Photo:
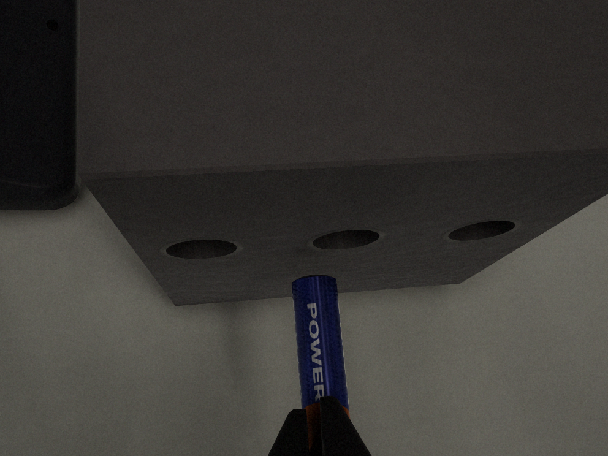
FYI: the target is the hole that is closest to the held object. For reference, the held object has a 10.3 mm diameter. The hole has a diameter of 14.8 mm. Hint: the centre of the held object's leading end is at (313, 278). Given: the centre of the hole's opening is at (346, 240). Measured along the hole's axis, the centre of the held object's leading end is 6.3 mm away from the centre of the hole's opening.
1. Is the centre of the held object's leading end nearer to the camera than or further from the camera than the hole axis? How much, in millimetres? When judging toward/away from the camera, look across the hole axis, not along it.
7 mm further
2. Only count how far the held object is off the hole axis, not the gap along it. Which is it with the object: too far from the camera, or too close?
Too far from the camera, 7 mm.
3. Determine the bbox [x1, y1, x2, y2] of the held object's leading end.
[291, 272, 336, 283]
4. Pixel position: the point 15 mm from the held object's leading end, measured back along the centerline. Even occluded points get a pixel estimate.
(319, 344)
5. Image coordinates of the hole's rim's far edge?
(346, 248)
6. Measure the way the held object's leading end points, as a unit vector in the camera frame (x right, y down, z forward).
[-0.09, -0.96, 0.27]
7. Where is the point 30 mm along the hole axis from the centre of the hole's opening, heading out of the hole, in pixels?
(362, 379)
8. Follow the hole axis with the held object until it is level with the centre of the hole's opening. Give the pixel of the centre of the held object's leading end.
(311, 252)
